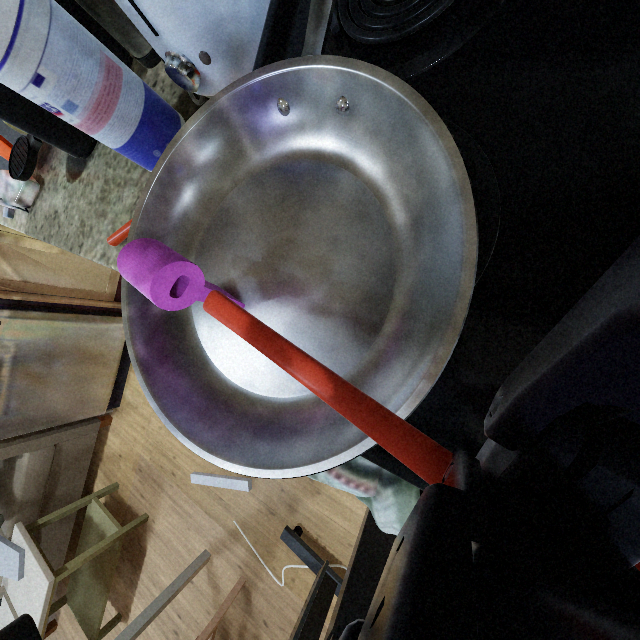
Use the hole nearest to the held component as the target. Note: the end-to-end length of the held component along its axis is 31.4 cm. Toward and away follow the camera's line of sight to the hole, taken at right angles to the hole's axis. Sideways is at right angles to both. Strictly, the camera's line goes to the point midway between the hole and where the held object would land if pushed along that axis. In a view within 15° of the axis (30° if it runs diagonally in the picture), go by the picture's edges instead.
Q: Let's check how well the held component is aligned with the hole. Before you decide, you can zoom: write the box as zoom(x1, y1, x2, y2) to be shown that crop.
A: zoom(150, 230, 270, 350)
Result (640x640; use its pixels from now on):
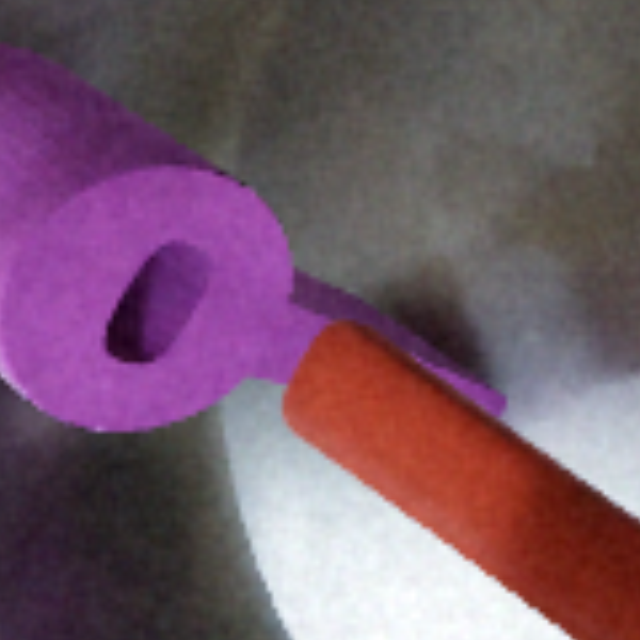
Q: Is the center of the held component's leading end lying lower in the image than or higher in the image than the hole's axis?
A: Higher
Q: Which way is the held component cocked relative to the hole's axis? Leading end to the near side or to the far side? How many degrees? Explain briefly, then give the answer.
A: Leading end at (313, 365)
50 mm back along its center line: (536, 527)
If it were straight, that would be at (575, 554)
The difference has a component of 41.4 px to the near side
At about 4.84 px/mm, that's 41.4 / 4.84 = 8.6 mm
Its tail end leans asin(8.6 / 50) = 10° that way, so its leading end points to the far side
=> 10 degrees to the far side
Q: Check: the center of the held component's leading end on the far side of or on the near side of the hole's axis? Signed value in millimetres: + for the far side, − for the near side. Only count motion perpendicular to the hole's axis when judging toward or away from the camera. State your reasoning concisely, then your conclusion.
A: Leading end at (313, 365), hole at (159, 303)
Gap along the axis ≈ 21.2 mm
Pushed straight in, it lands at (218, 297)
Its miss has a component of 39.8 px to the far side
Scale that way ≈ 6.37 px/mm
Offset = 39.8 / 6.37 = 6.2 mm
=> 6.2
